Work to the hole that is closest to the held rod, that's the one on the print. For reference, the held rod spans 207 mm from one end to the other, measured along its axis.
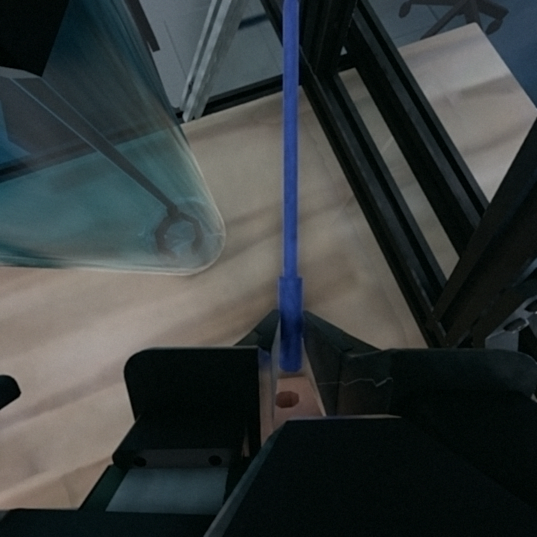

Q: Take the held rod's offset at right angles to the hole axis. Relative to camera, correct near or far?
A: Near

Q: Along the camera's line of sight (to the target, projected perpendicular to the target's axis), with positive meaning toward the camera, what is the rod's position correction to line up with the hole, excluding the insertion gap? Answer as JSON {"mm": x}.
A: {"mm": 3}

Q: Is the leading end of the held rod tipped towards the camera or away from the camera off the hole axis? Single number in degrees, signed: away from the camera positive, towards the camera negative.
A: 11.3

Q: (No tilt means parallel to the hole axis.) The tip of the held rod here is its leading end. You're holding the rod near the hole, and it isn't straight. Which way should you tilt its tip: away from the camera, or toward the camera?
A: toward

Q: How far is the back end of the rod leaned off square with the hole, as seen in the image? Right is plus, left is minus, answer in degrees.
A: 6.5°

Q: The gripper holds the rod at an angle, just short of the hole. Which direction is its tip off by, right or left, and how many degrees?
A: Left, 6.5 degrees

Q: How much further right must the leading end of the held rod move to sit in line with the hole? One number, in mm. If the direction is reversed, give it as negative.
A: -5
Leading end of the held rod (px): (290, 365)
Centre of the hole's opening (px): (286, 398)
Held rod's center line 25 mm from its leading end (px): (290, 325)
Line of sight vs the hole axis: 60.2°
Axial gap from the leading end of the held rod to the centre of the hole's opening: 17 mm
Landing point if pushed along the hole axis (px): (293, 394)
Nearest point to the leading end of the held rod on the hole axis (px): (282, 368)
